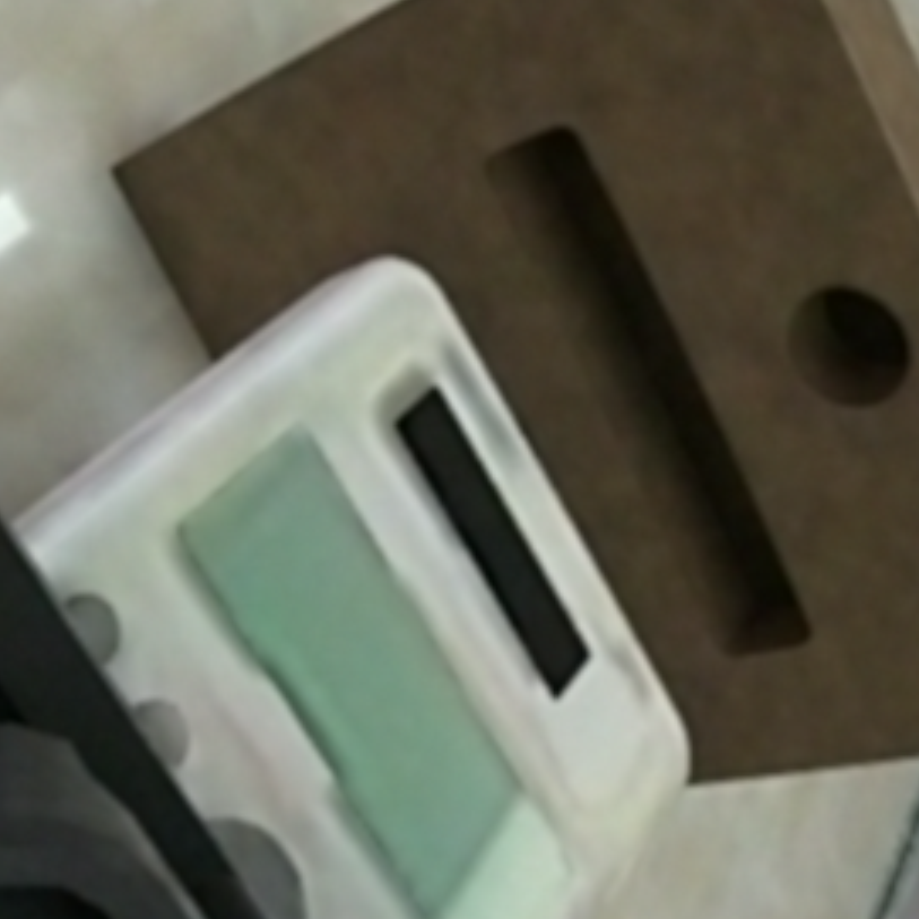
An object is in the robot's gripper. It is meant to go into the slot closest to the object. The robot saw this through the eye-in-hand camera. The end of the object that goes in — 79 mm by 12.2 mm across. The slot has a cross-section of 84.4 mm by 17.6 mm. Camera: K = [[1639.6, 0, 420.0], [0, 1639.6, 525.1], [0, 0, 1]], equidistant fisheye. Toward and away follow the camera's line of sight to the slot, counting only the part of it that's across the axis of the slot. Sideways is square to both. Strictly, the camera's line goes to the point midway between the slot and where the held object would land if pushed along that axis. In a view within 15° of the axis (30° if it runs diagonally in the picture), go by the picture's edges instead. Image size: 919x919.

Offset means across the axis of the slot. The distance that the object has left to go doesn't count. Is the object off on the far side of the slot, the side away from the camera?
No

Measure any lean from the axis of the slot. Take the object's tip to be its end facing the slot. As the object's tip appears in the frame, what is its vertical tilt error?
Tip tilted up

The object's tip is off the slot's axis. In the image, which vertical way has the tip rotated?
Up
